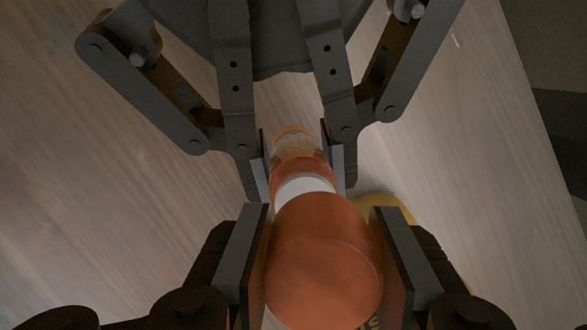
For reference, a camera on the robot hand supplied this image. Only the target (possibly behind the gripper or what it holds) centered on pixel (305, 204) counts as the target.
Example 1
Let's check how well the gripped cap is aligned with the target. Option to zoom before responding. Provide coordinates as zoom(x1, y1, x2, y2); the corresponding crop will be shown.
zoom(240, 110, 450, 320)
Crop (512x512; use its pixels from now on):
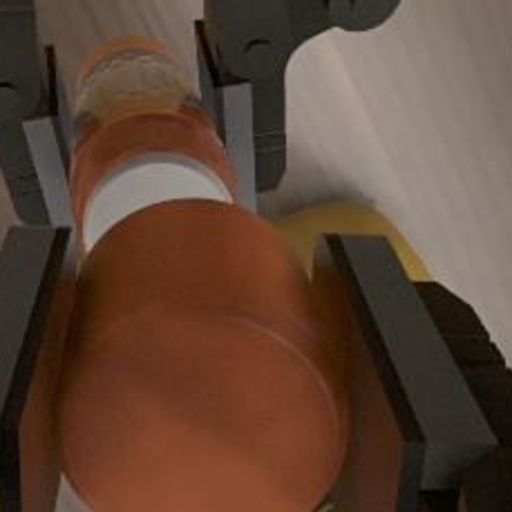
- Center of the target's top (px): (159, 231)
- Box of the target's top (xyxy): [82, 157, 236, 301]
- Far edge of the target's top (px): (173, 301)
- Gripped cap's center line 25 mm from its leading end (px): (200, 440)
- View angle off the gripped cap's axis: 28 degrees
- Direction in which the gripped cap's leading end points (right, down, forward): [0.04, -0.29, 0.96]
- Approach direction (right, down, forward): [-0.03, -0.26, 0.96]
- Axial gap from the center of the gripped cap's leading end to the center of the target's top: 28.8 mm
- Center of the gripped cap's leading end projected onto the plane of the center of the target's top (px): (172, 219)
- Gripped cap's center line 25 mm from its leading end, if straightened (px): (219, 432)
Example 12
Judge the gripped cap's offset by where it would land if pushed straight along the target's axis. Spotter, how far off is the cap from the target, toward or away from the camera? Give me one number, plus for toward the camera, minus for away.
+1.3 mm
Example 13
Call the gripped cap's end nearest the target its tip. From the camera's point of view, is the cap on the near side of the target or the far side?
The near side.
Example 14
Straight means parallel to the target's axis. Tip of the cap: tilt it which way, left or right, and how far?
4° to the left
